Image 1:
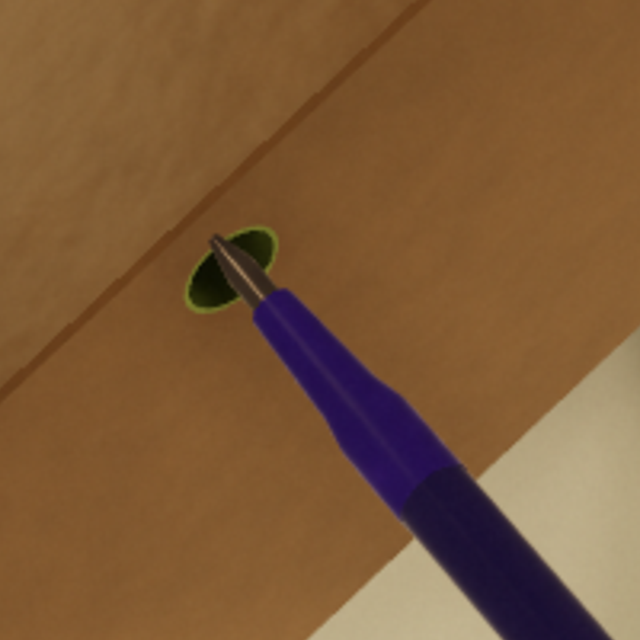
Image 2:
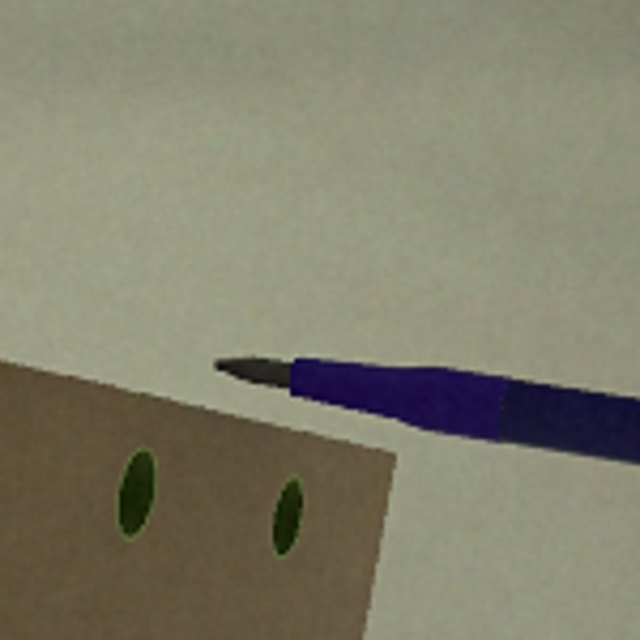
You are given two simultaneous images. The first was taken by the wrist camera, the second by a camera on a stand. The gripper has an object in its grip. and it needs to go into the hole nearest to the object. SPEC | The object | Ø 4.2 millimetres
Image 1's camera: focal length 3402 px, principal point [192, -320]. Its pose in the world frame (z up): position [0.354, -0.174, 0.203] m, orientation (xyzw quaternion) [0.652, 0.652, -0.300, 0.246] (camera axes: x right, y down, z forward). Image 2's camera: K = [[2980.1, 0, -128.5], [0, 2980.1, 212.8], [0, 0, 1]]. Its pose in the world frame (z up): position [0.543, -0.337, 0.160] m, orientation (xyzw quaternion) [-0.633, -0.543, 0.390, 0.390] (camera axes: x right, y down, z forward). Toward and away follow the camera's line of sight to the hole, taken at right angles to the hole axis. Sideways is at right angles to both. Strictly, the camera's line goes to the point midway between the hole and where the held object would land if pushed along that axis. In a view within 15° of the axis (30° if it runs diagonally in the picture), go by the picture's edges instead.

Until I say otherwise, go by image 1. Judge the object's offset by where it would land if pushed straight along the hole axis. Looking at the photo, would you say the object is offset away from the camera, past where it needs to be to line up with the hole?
No
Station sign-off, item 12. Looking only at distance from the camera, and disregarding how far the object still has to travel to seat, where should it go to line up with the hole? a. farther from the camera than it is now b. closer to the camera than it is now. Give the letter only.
a
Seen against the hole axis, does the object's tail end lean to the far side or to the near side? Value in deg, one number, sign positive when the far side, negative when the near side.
-0.9
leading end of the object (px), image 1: [214, 239]
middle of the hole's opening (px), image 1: [231, 269]
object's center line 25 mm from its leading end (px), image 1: [502, 575]
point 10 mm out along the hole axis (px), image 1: [335, 393]
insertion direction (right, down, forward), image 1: [-0.55, -0.56, 0.62]
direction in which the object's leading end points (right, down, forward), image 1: [-0.55, -0.55, 0.63]
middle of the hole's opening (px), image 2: [137, 493]
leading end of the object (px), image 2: [216, 364]
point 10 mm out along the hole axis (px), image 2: [280, 522]
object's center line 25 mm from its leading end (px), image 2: [596, 425]
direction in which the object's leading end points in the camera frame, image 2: [-0.87, -0.13, 0.47]
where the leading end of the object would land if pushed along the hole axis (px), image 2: [169, 355]
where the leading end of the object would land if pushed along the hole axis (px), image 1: [179, 197]
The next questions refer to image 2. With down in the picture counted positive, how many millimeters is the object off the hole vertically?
-9.2 mm
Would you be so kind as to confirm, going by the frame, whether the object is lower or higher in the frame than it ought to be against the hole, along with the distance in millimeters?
Higher, 9.2 mm
